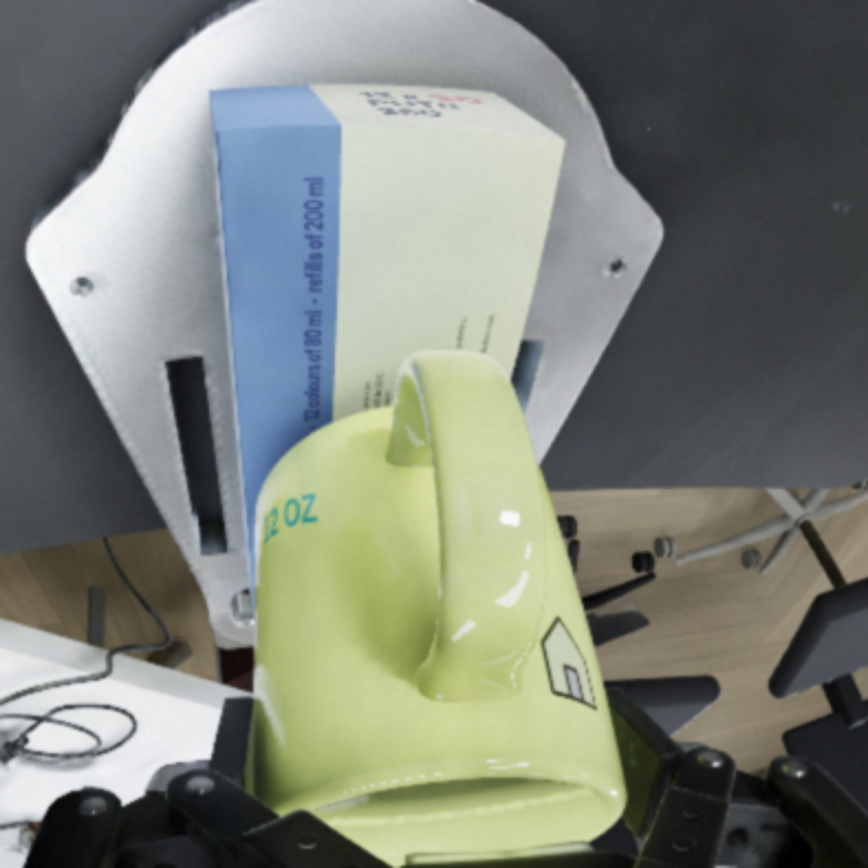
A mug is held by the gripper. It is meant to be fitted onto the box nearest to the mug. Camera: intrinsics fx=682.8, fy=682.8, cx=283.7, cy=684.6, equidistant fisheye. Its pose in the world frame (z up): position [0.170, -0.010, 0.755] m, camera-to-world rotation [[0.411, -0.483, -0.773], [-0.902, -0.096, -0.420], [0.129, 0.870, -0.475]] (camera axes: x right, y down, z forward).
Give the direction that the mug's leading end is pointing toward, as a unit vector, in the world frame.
[0.04, -0.12, -0.99]
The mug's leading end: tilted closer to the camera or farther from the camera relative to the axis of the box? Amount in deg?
farther, 3°
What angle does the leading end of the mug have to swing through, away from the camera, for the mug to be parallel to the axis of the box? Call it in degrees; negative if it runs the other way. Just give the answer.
-3
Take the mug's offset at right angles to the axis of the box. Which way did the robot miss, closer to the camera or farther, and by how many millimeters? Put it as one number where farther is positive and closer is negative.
+11.4 mm
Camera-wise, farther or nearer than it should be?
Farther
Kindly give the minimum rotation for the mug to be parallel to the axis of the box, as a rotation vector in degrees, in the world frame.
[7, 2, 0]
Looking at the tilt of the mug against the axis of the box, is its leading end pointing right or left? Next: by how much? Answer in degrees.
right, 7°
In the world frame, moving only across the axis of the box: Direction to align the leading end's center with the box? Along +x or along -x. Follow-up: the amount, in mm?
+x, 4.3 mm
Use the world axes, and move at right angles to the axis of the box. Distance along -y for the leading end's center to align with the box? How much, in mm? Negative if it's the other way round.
-12.0
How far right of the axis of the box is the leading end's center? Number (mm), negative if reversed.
+5.9
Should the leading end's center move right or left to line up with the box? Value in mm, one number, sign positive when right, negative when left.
-5.9
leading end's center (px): [402, 518]
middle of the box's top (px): [369, 480]
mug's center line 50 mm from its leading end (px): [423, 665]
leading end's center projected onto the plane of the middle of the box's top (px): [396, 499]
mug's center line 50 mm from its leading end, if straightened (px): [446, 665]
